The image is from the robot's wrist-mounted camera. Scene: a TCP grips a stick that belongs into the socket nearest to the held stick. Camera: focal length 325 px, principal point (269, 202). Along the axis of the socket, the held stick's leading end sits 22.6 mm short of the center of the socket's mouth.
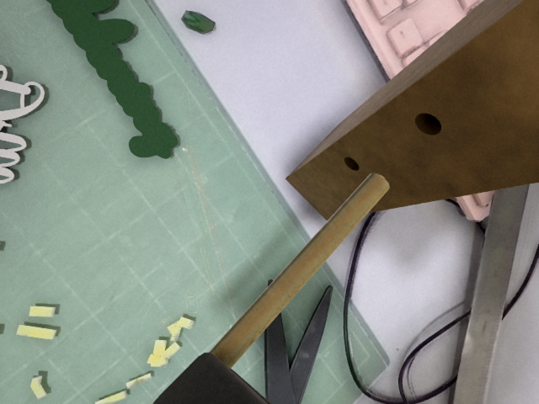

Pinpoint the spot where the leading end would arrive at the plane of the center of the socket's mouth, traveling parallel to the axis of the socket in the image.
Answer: (436, 116)
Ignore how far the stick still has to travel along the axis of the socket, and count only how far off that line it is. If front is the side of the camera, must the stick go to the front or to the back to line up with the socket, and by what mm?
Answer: To the back, 4 mm.
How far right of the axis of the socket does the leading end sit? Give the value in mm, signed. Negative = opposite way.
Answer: 0
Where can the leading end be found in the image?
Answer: (380, 180)
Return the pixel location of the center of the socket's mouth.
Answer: (427, 124)
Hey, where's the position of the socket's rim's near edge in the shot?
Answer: (434, 116)
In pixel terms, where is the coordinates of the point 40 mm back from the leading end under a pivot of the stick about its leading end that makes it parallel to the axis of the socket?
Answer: (260, 318)
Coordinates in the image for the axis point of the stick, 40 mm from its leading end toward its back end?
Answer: (259, 315)
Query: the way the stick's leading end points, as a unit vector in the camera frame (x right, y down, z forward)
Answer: [0.68, -0.71, 0.16]
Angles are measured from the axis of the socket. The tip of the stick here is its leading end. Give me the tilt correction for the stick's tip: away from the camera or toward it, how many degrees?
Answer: Away from the camera, 4°
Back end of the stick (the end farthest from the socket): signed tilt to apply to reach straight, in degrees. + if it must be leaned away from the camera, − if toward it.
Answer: -4°
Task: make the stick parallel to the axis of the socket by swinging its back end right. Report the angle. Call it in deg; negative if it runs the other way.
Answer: 1
